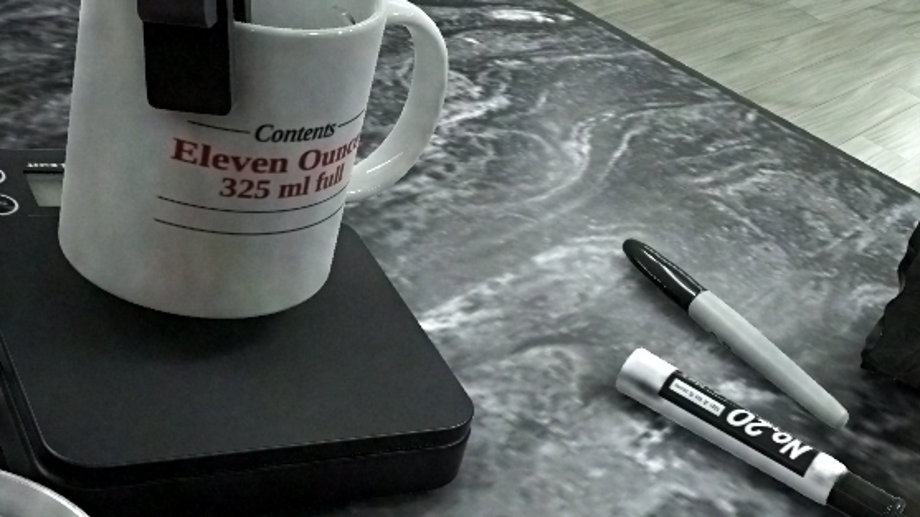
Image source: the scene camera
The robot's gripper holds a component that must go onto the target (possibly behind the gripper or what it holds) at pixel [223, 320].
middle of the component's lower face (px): (198, 251)
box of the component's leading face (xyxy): [59, 189, 328, 321]
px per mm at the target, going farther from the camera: 1.8
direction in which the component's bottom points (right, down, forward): [-0.33, 0.83, 0.44]
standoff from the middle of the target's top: 15 mm
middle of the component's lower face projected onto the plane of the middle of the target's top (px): (191, 289)
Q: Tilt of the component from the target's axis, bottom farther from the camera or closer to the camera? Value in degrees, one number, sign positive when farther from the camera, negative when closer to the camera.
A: -1
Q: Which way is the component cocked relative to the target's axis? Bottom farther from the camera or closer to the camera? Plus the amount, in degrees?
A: closer, 1°
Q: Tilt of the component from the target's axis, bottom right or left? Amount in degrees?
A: right, 1°
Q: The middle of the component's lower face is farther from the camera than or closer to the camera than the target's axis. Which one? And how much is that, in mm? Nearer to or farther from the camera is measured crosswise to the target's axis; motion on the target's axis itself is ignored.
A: farther, 15 mm
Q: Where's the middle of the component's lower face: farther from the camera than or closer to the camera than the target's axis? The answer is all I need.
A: farther
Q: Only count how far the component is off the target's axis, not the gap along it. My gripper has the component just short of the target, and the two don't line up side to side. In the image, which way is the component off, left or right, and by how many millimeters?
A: Left, 11 mm
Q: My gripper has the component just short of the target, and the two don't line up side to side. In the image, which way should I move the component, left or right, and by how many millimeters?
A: Right, 11 mm
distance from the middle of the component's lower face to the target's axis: 18 mm
